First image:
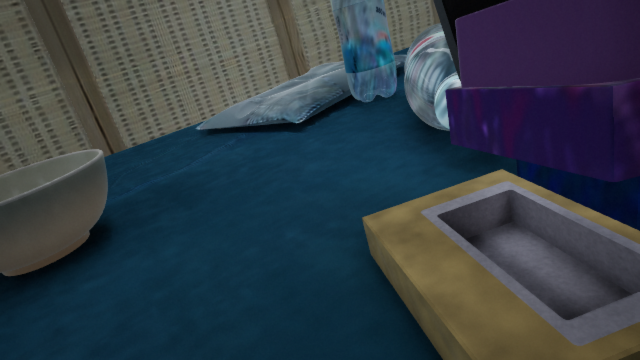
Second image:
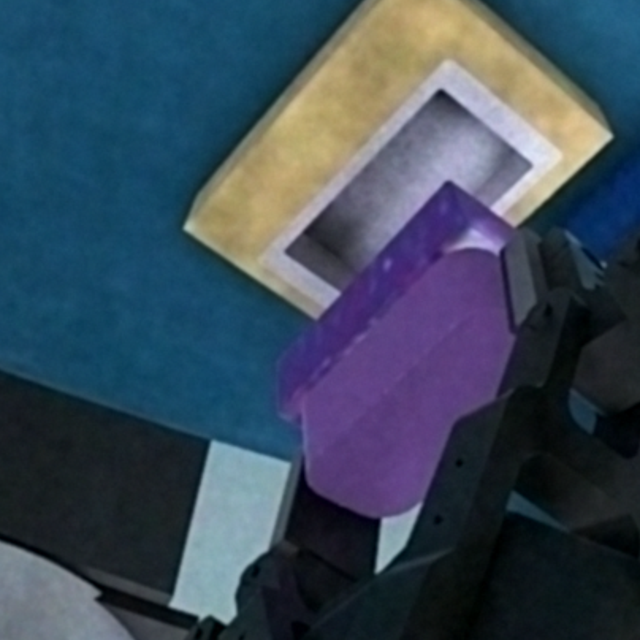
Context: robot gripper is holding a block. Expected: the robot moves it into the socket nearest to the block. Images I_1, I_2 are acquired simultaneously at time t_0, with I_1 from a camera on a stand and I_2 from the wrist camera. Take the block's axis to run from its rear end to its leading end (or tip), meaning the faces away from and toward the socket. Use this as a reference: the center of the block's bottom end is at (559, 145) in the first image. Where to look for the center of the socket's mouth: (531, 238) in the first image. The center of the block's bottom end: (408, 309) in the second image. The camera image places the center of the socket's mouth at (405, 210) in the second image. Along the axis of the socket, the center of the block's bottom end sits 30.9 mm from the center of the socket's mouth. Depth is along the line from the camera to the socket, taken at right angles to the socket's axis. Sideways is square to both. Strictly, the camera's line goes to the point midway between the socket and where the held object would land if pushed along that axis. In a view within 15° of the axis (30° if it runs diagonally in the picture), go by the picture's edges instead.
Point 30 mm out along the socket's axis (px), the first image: (525, 150)
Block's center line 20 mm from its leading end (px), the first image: (556, 70)
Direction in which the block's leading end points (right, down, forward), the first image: [0.19, 0.95, 0.25]
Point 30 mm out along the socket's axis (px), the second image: (404, 277)
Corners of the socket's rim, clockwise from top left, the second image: (440, 86), (535, 165), (374, 315), (281, 252)
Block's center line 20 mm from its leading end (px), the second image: (421, 363)
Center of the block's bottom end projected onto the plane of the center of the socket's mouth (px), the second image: (408, 237)
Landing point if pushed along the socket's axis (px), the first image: (562, 240)
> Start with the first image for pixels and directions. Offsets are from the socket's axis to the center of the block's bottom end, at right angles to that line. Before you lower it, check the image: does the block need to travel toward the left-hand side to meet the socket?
Yes
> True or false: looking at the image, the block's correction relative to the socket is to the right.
False
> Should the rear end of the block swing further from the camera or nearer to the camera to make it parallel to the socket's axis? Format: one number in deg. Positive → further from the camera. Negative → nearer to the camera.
-8
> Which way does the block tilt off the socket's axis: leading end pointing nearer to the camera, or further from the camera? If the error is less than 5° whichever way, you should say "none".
Nearer
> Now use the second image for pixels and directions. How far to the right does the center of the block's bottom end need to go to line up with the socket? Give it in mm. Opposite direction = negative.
-1.0
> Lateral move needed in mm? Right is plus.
-1.0 mm
